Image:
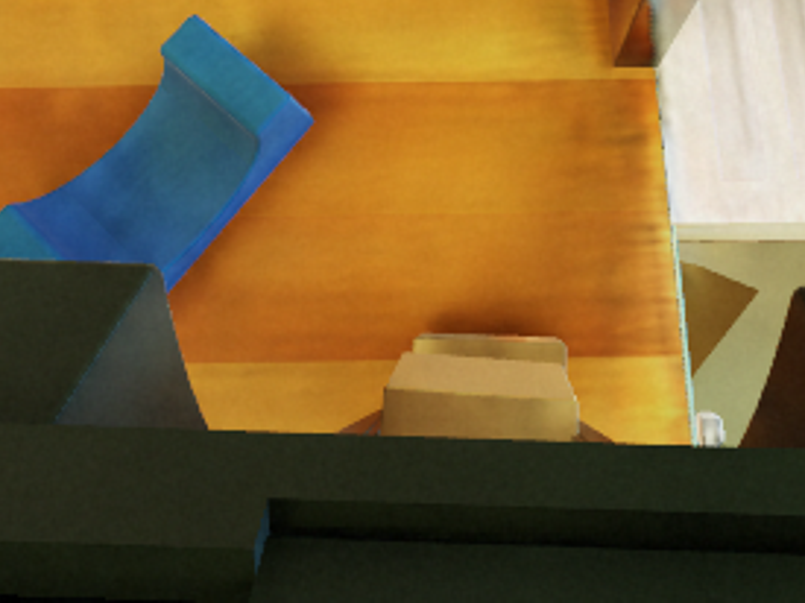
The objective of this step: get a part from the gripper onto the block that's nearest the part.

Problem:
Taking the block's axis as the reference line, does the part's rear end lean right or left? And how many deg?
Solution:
Unclear from this view: probably between 6.0 deg left and 22.0 deg right. A closer look or another angle would help.

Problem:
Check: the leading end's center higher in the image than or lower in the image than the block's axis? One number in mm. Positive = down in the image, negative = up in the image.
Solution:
2.2

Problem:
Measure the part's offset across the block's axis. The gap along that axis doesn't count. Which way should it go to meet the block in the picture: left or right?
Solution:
Right

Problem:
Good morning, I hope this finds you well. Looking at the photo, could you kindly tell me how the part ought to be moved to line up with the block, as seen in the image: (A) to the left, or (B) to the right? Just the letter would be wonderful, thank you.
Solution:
B

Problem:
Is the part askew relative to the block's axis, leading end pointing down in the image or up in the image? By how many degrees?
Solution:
Can't tell exactly from this view: somewhere between 20.0 deg up and 9.0 deg down. A closer look or another angle would help.
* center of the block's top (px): (487, 425)
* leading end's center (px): (476, 449)
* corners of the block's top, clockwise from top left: (411, 335), (567, 341), (568, 522), (400, 516)
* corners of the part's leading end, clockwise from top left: (402, 351), (562, 363), (555, 554), (384, 540)
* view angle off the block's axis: 7.6 deg

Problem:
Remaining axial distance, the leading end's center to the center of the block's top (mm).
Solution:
Can't tell exactly when looking along the axis: roughly 0 to 15 mm. A side view would help.
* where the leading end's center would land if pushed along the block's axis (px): (477, 438)
